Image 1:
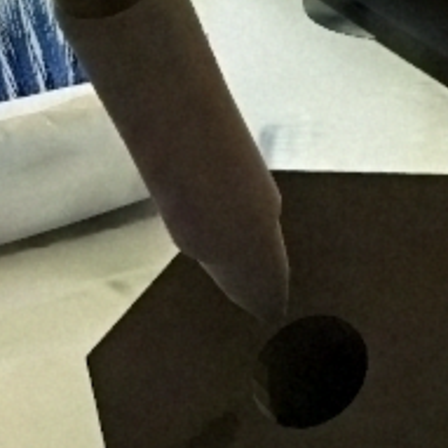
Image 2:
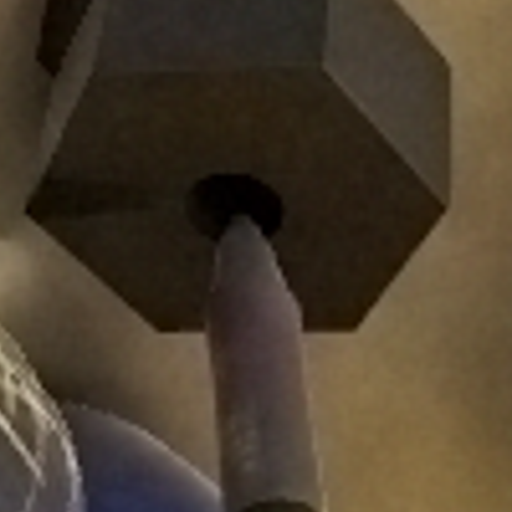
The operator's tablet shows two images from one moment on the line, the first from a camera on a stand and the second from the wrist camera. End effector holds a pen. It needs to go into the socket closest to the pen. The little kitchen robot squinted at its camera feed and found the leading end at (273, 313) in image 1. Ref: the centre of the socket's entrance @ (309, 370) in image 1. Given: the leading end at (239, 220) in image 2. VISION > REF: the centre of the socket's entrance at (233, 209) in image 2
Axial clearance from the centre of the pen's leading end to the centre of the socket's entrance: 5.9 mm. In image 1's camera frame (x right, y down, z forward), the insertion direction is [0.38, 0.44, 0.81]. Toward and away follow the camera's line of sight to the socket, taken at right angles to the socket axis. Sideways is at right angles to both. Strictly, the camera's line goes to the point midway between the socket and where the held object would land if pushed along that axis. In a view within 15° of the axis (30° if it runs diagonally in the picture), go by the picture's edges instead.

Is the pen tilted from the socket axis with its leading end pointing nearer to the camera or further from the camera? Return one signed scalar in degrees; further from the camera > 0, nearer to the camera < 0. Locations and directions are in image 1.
-3

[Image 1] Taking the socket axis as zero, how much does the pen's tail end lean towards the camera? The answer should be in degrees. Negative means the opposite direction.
-3

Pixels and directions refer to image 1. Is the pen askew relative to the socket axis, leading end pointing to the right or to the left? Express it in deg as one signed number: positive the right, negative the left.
-10

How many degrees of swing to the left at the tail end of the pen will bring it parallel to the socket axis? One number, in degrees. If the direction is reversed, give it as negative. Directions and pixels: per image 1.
10

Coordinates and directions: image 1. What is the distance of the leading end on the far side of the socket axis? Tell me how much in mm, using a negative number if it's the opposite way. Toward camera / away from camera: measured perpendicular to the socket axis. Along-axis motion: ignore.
4.0

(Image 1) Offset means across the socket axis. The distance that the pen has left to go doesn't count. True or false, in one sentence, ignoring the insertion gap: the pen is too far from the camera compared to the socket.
True, it is too far from the camera.
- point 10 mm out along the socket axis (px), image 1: (270, 326)
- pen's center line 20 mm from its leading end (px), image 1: (212, 187)
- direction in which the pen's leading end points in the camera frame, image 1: [0.28, 0.57, 0.77]
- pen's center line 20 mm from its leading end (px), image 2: (254, 337)
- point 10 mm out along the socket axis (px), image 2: (226, 266)
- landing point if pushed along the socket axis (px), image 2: (243, 188)
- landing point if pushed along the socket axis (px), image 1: (296, 339)

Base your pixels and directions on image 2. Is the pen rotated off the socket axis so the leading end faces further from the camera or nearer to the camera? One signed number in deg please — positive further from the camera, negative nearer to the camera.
3

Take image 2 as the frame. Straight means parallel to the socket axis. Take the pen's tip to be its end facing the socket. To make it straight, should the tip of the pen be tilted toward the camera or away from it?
The tip should be tilted 3° toward the camera.

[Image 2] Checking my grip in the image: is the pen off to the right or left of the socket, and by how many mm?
Right, 0.9 mm

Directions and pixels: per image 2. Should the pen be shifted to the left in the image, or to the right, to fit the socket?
It should be shifted to the left.
